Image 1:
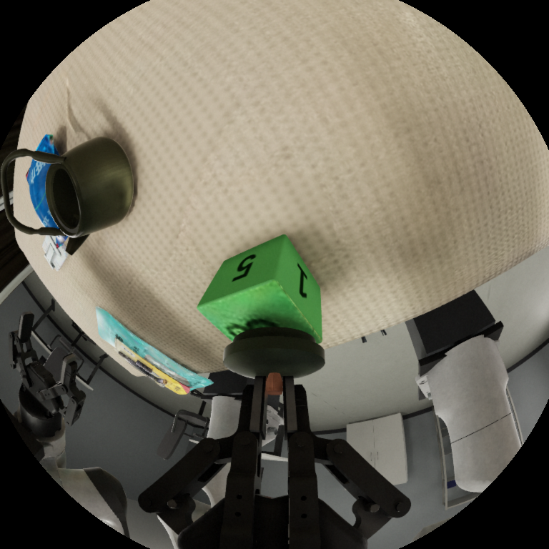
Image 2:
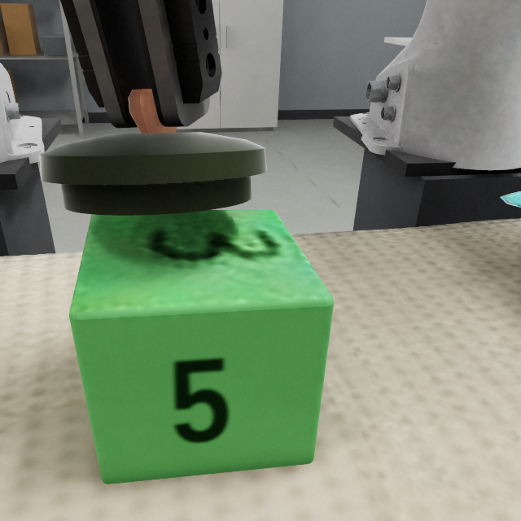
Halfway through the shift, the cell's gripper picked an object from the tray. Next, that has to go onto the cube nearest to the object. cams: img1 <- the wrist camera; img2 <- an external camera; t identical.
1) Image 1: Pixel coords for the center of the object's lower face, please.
(274, 346)
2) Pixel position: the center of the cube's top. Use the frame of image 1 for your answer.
(258, 327)
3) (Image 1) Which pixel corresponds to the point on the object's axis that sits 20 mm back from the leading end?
(274, 374)
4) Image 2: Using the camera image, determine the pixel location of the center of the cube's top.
(194, 246)
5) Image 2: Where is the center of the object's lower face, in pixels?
(161, 199)
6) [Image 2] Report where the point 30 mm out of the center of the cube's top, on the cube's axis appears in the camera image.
(190, 150)
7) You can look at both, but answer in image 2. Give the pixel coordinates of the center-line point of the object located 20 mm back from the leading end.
(156, 133)
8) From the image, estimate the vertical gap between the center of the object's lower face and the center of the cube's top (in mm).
12.2
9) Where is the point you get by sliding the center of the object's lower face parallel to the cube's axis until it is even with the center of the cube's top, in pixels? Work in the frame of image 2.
(163, 235)
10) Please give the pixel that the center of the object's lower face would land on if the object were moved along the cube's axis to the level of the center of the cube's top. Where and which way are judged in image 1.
(276, 332)
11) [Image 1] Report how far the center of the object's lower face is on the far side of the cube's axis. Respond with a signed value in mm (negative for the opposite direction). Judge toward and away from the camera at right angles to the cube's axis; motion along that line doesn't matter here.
1.3
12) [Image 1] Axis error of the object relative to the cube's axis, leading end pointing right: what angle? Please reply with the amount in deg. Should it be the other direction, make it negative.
-9
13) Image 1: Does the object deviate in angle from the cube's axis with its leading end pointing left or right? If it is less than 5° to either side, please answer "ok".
left
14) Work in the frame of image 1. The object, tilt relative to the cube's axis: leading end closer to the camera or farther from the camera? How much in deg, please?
10° closer
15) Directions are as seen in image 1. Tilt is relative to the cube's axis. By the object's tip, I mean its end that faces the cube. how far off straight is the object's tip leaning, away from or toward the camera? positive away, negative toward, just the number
-10°
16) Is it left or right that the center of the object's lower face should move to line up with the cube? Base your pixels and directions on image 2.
right
